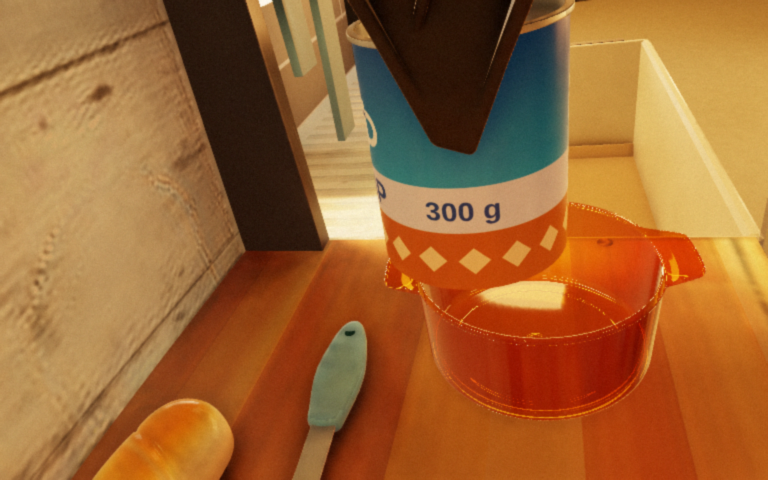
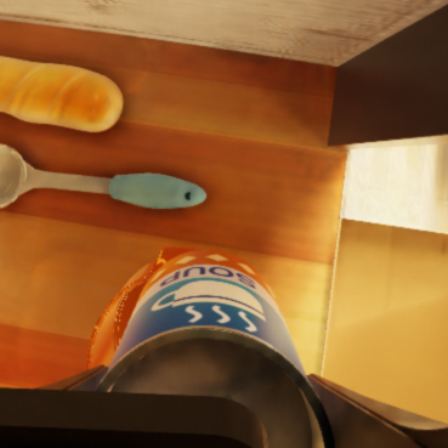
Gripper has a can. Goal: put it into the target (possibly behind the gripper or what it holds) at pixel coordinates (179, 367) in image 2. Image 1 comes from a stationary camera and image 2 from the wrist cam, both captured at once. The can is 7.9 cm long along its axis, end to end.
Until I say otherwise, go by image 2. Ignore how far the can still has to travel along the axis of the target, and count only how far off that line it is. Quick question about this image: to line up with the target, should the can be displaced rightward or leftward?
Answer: It should be displaced leftward.
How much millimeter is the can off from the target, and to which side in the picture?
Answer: 10.1 mm to the right
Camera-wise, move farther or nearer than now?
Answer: Farther
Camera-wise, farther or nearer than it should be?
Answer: Nearer
